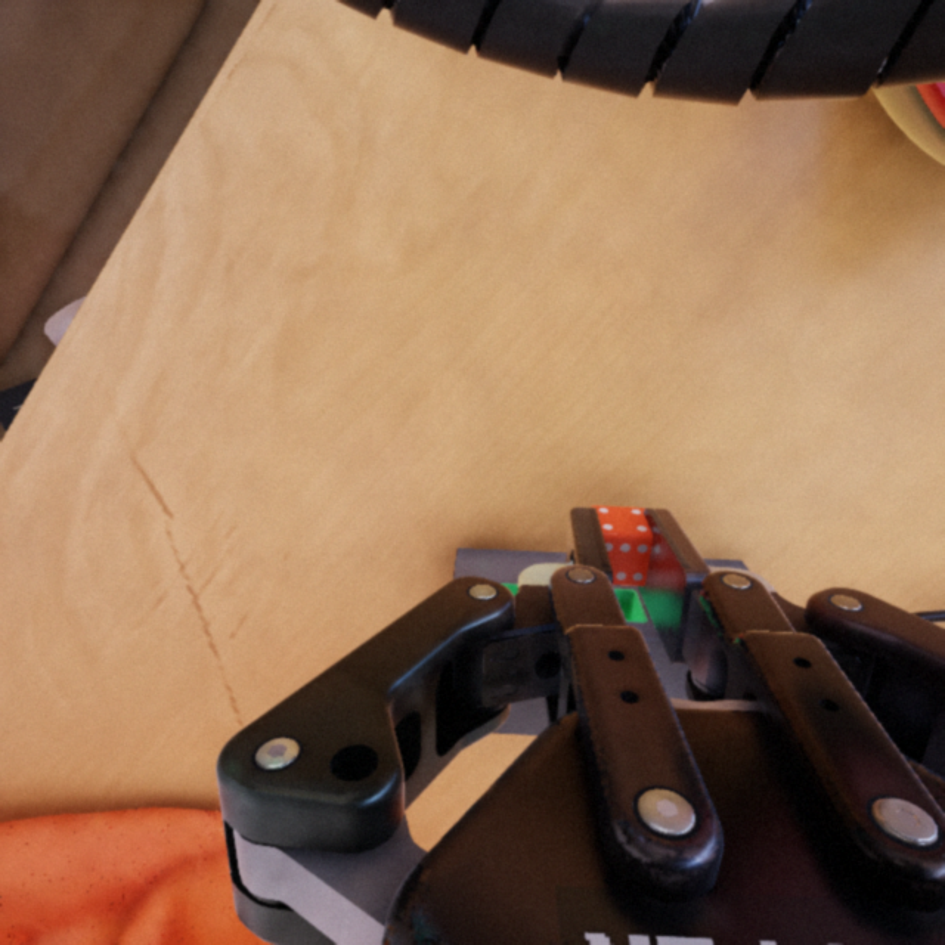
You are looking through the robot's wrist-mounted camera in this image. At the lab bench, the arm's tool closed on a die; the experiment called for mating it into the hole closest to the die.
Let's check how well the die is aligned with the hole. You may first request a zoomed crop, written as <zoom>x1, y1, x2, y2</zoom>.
<zoom>510, 490, 700, 680</zoom>
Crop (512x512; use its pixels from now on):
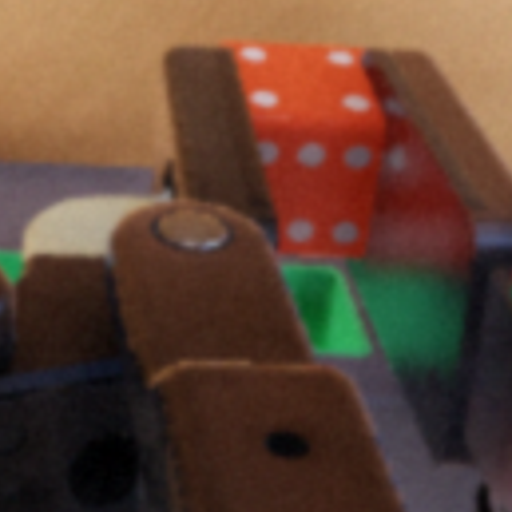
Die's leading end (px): (284, 214)
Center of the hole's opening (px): (270, 305)
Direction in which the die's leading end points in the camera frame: [-0.02, 0.90, 0.44]
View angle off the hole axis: 61°
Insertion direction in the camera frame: [-0.03, 0.94, 0.33]
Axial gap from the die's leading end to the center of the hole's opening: 1.26 cm
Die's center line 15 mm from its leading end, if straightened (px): (300, 71)
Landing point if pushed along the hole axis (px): (271, 329)
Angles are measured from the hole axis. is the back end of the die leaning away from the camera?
no
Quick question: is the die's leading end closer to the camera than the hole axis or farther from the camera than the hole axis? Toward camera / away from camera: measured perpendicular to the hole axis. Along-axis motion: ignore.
Closer
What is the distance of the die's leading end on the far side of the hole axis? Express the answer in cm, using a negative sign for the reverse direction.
-0.45
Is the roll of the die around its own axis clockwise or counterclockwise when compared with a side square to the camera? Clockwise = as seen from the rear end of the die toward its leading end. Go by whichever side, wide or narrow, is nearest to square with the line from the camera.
Counterclockwise
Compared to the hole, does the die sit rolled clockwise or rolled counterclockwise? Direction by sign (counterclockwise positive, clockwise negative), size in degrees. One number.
-1
